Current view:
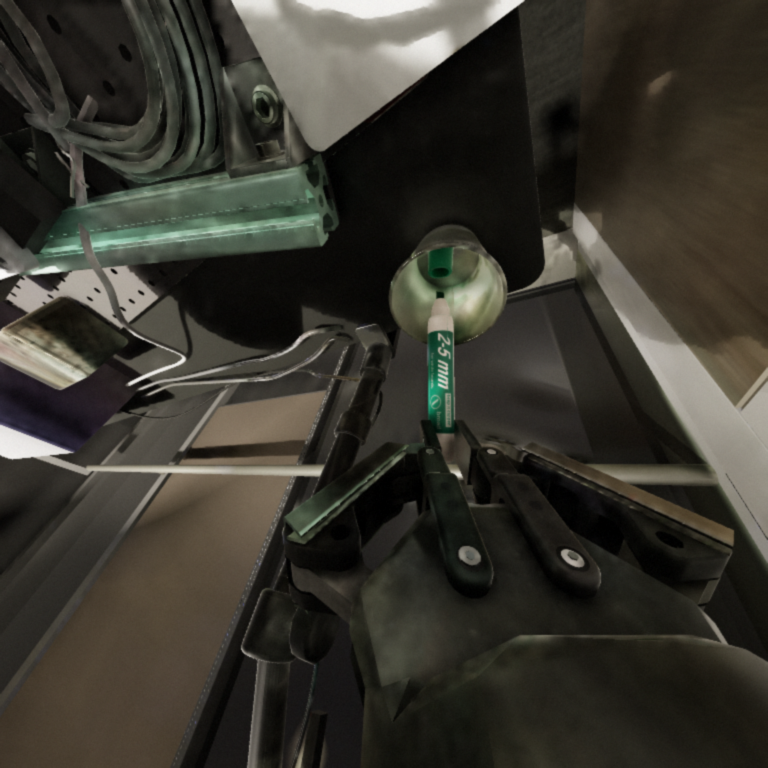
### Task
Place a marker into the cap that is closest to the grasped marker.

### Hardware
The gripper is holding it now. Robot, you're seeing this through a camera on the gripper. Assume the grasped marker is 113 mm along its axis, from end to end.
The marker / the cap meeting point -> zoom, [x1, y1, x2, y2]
[390, 250, 490, 350]
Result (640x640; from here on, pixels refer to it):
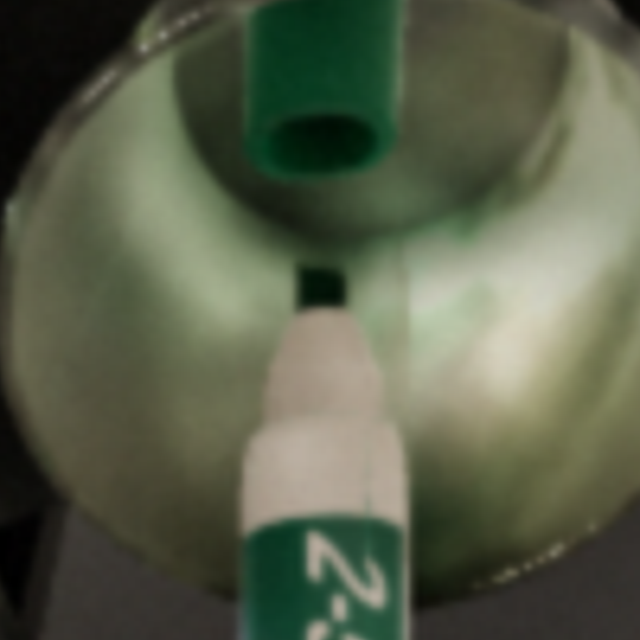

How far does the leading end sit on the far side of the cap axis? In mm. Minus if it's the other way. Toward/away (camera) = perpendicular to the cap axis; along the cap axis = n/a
-0.2

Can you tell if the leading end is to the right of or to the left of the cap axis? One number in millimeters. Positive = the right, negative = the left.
-0.2
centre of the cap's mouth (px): (319, 144)
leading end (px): (315, 265)
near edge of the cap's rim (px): (319, 113)
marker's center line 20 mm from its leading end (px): (317, 443)
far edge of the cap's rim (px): (319, 174)
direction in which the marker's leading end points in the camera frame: [0.02, -0.99, 0.14]
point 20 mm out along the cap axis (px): (317, 322)
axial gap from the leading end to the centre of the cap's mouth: 13.8 mm
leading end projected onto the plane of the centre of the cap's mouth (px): (317, 144)
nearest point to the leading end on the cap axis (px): (317, 266)
